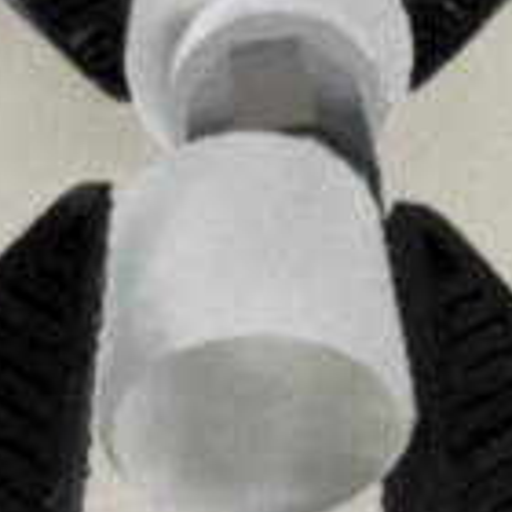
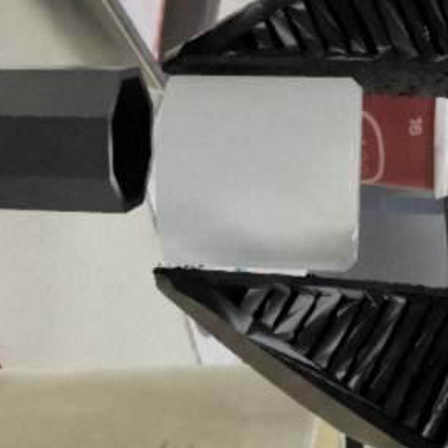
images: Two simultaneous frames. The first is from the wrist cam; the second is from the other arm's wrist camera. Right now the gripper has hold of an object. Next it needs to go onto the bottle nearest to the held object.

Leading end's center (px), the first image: (247, 244)
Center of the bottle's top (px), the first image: (287, 213)
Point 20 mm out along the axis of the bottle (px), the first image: (299, 324)
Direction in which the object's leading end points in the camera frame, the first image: [-0.02, -0.52, 0.85]
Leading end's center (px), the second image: (173, 171)
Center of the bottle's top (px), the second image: (132, 139)
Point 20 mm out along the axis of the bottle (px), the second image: (268, 142)
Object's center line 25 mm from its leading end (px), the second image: (349, 175)
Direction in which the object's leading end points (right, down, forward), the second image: [-0.99, -0.03, 0.12]
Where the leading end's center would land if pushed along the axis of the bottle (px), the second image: (131, 170)
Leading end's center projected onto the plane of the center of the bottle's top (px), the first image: (245, 213)
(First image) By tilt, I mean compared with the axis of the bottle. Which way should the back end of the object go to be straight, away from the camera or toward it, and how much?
Toward the camera, 6 degrees.
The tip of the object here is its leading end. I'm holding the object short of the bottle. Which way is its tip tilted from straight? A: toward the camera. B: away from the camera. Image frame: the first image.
A
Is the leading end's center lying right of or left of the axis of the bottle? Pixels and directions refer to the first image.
Left
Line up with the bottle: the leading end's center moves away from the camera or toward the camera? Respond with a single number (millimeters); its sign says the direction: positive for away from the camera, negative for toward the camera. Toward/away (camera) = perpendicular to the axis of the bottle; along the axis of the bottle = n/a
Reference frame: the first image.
0
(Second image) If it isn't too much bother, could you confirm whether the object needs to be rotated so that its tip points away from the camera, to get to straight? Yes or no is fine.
Yes
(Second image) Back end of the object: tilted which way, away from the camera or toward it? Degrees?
Away from the camera, 6°
